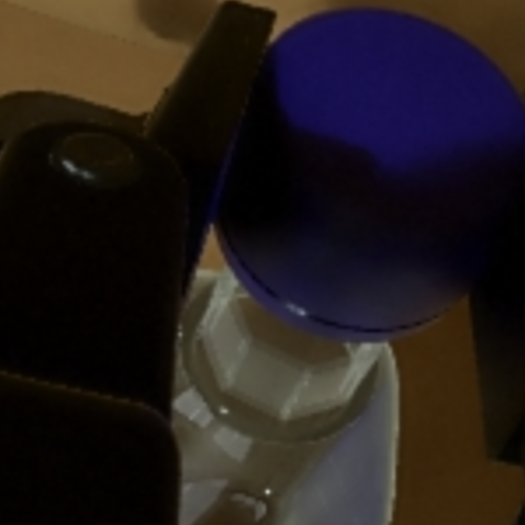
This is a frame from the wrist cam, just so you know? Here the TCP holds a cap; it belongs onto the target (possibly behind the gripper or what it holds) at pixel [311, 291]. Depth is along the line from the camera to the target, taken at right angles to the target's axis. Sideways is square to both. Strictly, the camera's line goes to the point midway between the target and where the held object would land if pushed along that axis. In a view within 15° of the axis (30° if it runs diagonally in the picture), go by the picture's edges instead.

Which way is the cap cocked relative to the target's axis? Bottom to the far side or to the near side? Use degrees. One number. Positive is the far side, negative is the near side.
6

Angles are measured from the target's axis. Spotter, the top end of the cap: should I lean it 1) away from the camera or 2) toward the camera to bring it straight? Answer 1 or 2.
1

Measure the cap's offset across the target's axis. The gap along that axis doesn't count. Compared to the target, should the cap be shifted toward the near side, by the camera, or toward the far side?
Toward the far side, 5.6 mm.

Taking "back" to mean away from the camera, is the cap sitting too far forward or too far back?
too far forward

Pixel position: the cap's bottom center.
[349, 215]

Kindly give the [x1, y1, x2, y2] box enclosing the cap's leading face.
[211, 104, 477, 343]

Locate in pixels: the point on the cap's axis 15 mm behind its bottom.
[389, 139]

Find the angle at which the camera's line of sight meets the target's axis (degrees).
34

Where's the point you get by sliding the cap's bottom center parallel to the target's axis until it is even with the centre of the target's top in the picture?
[295, 321]
